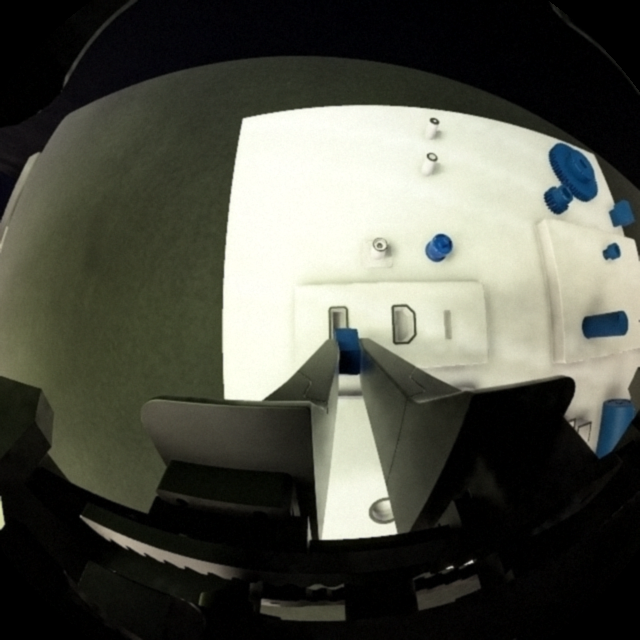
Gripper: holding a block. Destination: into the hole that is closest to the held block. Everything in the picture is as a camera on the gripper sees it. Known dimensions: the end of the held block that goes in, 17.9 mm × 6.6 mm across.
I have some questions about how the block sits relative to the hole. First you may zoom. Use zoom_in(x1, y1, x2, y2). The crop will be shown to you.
zoom_in(270, 280, 400, 410)
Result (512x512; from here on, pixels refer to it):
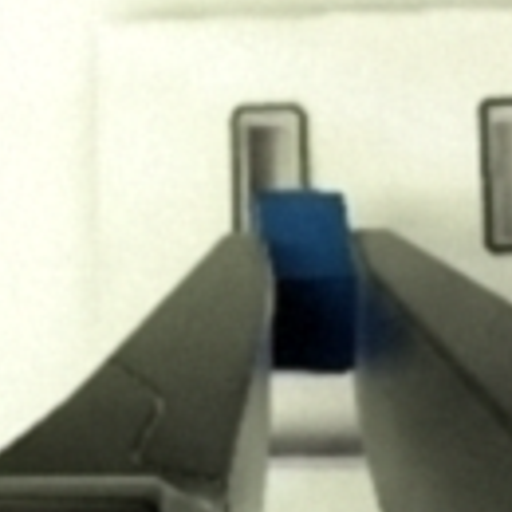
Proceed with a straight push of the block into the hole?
Not yet. Tilt the block's rear end 4° to the left and 13° toward the top of the picture, pivoting on its bottom. Move the block 3.1 mm to the left and 11.0 mm toward the top of the picture. Then guide it straight in.
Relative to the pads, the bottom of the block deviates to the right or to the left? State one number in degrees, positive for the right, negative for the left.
0
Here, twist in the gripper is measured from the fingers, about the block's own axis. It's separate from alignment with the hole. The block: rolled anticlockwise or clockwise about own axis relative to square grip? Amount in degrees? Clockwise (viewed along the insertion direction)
0°
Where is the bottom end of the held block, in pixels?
[292, 262]
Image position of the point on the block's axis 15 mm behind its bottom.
[302, 295]
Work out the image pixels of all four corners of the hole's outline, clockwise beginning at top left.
[242, 117], [294, 115], [299, 252], [246, 253]
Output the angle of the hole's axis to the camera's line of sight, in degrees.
4°
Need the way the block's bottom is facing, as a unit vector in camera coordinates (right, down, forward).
[0.02, -0.14, 0.99]
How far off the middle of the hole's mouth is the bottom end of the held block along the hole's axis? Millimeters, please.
Hard to tell when looking along the axis: roughly 11 to 27 mm. A look from the side would help.
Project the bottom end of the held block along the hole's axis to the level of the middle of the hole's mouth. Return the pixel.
[292, 261]
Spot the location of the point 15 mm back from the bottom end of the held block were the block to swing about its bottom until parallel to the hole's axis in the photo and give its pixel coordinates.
[291, 263]
